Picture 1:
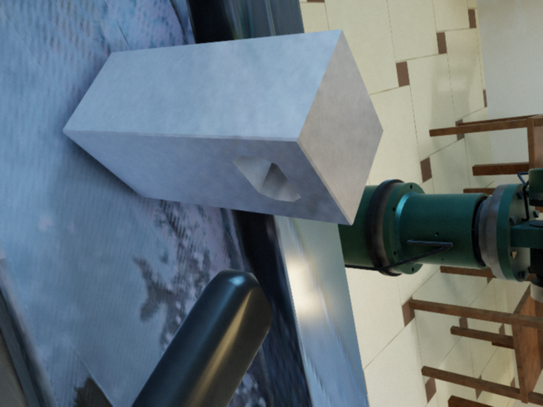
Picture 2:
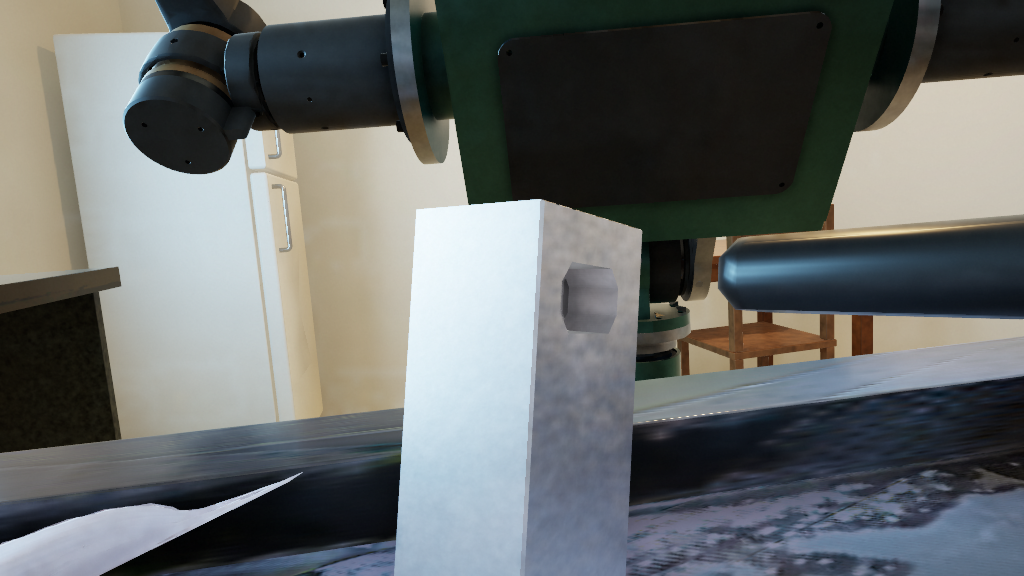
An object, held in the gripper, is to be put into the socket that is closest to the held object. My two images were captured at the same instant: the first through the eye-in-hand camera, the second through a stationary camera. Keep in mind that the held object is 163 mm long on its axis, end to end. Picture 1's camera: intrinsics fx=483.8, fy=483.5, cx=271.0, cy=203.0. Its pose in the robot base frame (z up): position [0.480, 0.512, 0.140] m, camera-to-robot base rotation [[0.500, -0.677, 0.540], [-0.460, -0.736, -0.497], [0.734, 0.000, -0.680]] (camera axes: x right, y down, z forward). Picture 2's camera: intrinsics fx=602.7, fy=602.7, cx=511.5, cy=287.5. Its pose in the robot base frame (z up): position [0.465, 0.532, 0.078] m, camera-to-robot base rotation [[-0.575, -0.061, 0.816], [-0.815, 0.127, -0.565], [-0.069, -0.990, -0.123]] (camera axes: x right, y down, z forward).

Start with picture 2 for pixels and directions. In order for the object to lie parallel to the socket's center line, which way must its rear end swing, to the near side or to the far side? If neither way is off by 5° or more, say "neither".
far side
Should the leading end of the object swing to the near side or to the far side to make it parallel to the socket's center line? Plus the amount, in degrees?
near side, 16°
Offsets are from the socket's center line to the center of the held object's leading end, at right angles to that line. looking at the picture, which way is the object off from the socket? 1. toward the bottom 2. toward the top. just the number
2
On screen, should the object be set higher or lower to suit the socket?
lower
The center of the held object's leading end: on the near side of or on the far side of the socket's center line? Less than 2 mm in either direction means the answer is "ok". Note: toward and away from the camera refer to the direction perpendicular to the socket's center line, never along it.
far side
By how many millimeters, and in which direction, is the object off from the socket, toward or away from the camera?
3.5 mm away from the camera
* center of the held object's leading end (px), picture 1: (251, 284)
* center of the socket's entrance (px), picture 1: (267, 179)
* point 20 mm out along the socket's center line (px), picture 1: (234, 257)
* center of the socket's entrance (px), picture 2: (591, 299)
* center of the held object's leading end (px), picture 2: (735, 277)
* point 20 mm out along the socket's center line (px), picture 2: (701, 303)
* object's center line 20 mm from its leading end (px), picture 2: (870, 273)
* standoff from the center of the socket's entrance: 24.2 mm
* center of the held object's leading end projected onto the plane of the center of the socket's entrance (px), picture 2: (601, 275)
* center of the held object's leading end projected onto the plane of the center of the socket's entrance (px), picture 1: (289, 188)
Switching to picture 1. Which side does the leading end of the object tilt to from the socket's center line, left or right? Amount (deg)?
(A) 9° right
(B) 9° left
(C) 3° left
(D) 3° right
A
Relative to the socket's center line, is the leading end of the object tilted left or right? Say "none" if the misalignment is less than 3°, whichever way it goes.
right
